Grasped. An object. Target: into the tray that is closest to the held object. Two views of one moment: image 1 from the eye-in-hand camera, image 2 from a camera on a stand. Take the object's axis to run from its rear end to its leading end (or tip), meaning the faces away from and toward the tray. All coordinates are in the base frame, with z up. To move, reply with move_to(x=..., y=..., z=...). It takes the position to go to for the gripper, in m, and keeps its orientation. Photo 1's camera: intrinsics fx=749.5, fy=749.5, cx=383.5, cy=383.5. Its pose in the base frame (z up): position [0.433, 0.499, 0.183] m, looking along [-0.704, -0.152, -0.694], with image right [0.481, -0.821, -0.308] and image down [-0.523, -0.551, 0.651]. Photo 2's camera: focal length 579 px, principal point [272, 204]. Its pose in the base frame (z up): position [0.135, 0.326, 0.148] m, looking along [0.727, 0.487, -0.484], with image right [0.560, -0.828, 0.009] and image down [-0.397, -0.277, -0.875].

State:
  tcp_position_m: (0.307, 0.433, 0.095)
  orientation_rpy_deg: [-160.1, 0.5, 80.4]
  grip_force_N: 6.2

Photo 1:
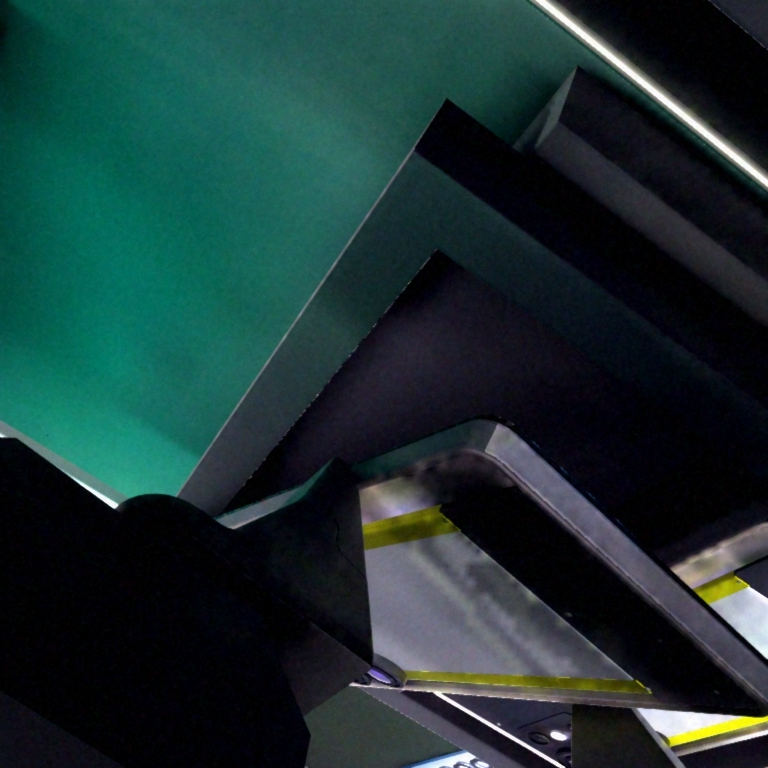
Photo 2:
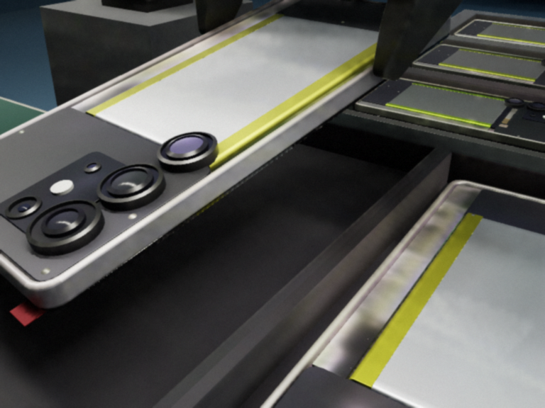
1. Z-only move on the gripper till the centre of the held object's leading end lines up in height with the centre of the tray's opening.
move_to(x=0.307, y=0.433, z=0.069)

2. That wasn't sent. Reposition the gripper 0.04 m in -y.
move_to(x=0.307, y=0.393, z=0.095)
